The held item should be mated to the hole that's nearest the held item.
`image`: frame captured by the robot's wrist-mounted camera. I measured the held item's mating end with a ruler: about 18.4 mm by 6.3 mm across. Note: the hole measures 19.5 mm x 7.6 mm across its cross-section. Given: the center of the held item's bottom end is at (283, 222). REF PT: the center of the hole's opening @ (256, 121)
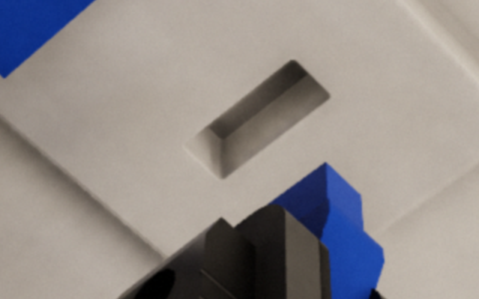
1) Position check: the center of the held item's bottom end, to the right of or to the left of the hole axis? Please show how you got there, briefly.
Leading end at (283, 222), hole at (256, 121)
Gap along the axis ≈ 25.6 mm
Pushed straight in, it lands at (280, 108)
Its miss has a component of 24.6 px to the right
Scale that way ≈ 7.7 px/mm
Offset = 24.6 / 7.7 = 3.2 mm
So: Right
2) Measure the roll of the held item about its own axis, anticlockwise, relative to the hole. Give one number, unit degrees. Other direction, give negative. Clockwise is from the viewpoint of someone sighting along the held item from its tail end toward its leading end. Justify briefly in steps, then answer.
Across its leading end, its midline runs from (225, 264) to (343, 178)
Matched to the hole, that would run from (225, 264) to (343, 178)
So it's rolled about 0°
So: 0
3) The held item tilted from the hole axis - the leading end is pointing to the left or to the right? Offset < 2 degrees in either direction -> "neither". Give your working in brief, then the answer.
Leading end at (283, 222)
10 mm back along its center line: (283, 276)
If it were straight, that would be at (284, 274)
The difference has a component of 1.0 px to the left
At about 9.08 px/mm, that's 1.0 / 9.08 = 0.1 mm
Its tail end leans asin(0.1 / 10) = 1° that way, so its leading end points to the right
So: neither
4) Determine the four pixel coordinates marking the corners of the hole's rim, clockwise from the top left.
(182, 145), (292, 58), (331, 96), (221, 181)
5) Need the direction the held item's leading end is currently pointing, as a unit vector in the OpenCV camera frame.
[0.01, -0.58, 0.81]
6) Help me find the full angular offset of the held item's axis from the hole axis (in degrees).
1
